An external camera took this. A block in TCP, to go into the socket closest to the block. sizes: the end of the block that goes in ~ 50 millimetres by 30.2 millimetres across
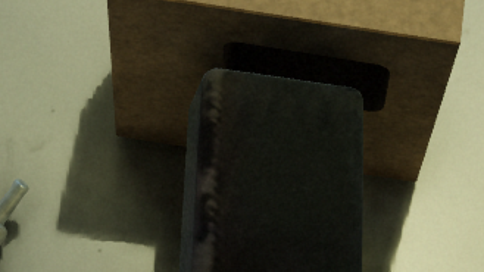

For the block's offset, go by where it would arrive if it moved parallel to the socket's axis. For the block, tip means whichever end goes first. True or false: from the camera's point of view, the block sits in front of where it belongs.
True

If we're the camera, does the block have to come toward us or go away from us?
away from us

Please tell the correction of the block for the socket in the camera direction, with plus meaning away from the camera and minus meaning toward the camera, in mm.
+2.5 mm

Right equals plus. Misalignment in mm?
-8.3 mm

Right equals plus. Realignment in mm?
8.3 mm

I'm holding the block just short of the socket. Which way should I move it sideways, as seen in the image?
Right.

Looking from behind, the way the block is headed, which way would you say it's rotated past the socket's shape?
Clockwise.

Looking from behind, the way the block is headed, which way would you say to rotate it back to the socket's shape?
Counterclockwise.

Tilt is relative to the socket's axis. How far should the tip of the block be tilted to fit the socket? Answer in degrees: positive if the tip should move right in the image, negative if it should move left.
+6.8°

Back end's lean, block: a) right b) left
a

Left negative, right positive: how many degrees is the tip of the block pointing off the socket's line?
-6.8°

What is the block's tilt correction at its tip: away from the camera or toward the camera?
The tip needs 4.1° away from the camera.
